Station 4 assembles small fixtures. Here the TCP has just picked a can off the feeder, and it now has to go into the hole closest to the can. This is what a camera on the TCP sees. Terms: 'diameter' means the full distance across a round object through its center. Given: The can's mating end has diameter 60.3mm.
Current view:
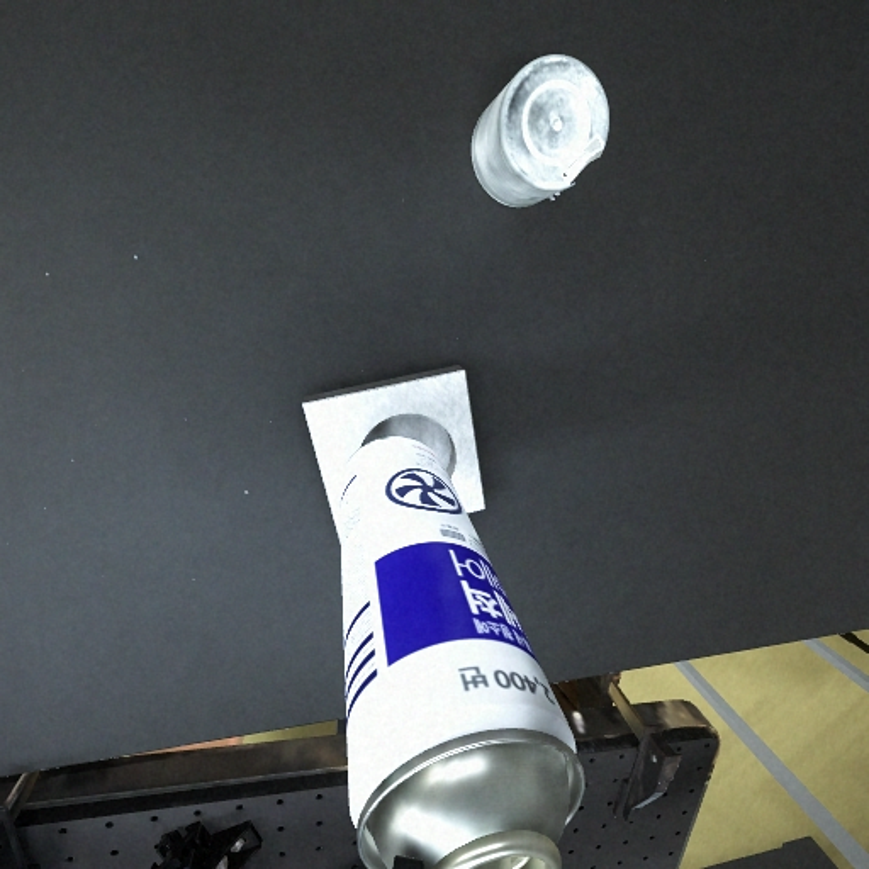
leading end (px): (393, 482)
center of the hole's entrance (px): (407, 461)
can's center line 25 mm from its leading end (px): (398, 505)
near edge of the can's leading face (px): (377, 438)
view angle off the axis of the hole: 22°
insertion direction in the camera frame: [-0.19, -0.30, 0.94]
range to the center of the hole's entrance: 30.0 cm
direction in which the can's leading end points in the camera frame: [-0.20, -0.40, 0.90]

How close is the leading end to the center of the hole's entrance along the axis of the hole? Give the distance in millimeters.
Unclear at this size: probably 10 to 41 mm. A closer look would settle it.
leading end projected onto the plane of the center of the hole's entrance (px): (387, 460)

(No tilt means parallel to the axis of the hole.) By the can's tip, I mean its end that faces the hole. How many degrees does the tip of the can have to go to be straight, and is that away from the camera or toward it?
6°, away from the camera

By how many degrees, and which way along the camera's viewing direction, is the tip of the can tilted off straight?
6° toward the camera

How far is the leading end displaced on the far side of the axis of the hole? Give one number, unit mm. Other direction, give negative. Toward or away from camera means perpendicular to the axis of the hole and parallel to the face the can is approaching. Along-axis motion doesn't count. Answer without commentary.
-6

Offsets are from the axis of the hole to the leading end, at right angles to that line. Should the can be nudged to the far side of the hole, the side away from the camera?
Yes
